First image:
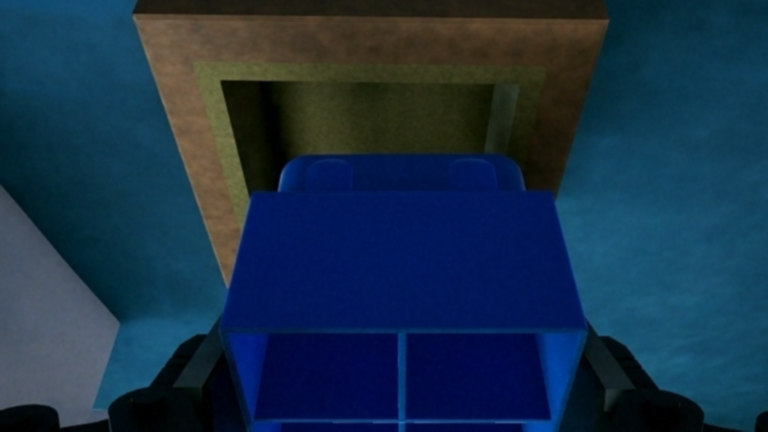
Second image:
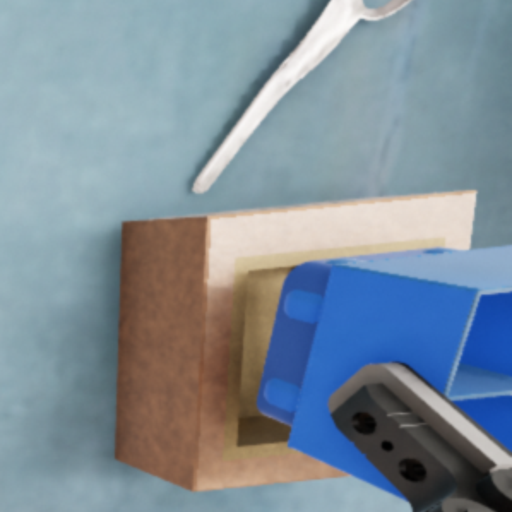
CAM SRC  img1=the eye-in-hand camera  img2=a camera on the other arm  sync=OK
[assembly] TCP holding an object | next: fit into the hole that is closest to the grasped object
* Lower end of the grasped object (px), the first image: [401, 241]
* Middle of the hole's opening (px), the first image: [372, 181]
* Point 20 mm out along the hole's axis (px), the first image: [368, 242]
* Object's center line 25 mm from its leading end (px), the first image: [401, 316]
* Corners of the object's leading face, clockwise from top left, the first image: [277, 153], [525, 152], [500, 313], [301, 313]
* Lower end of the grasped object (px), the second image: [350, 334]
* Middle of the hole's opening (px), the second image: [331, 351]
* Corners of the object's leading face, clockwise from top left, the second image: [286, 262], [459, 244], [410, 401], [251, 418]
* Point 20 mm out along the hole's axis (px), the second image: [393, 360]
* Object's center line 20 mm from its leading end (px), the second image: [416, 352]
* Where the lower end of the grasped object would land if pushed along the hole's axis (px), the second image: [312, 330]
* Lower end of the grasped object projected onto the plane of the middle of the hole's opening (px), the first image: [401, 203]
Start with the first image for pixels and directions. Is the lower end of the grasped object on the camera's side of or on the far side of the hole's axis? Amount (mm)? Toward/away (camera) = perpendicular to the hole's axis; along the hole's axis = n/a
8.7 mm to the far side
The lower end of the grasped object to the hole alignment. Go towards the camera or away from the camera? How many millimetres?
8.7 mm towards
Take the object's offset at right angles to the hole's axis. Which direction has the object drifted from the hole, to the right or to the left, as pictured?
It has drifted to the right.
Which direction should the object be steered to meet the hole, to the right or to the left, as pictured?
It should be steered to the left.
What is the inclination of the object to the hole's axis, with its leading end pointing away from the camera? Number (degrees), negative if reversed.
9
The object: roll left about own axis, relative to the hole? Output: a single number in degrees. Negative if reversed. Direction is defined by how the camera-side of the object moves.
1
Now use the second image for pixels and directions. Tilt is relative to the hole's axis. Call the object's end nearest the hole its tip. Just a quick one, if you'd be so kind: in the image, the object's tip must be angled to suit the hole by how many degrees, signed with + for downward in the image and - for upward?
+9°
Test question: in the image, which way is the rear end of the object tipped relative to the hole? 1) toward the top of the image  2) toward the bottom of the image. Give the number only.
2
